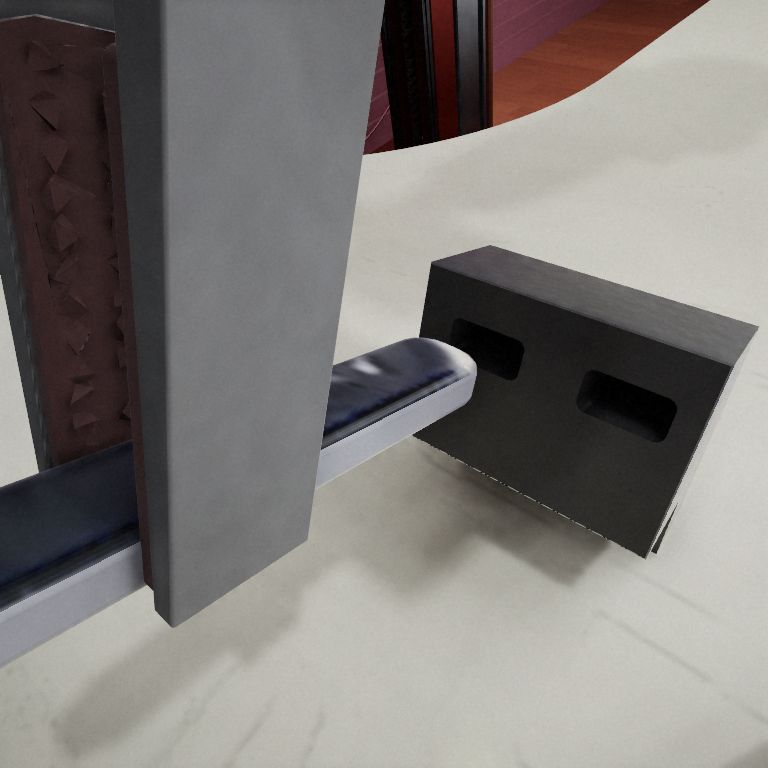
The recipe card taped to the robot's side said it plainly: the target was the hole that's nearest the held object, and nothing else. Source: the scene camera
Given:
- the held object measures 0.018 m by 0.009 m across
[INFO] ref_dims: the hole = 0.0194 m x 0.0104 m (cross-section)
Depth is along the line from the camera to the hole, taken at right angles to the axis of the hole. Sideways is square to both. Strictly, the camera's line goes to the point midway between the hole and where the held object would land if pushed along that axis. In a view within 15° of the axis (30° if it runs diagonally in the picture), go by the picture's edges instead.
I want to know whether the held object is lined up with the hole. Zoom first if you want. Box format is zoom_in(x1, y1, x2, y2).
zoom_in(310, 190, 680, 560)
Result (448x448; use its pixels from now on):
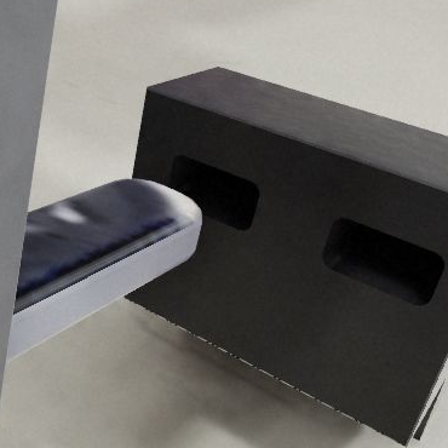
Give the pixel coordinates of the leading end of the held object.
x=170, y=210
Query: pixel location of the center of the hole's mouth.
x=211, y=192
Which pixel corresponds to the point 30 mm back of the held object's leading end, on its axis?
x=56, y=262
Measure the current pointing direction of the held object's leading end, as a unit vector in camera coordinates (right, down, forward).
[0.63, -0.28, 0.73]
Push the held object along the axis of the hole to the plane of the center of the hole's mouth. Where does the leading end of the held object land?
x=221, y=183
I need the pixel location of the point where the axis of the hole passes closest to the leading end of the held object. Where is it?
x=160, y=220
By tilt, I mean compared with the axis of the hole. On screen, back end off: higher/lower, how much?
Higher, 2°
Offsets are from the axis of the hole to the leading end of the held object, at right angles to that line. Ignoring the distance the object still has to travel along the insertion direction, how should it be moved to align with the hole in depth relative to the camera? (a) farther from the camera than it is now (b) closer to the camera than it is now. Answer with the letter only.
a
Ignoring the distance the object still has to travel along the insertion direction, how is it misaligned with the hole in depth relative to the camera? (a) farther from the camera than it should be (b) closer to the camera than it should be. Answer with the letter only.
b
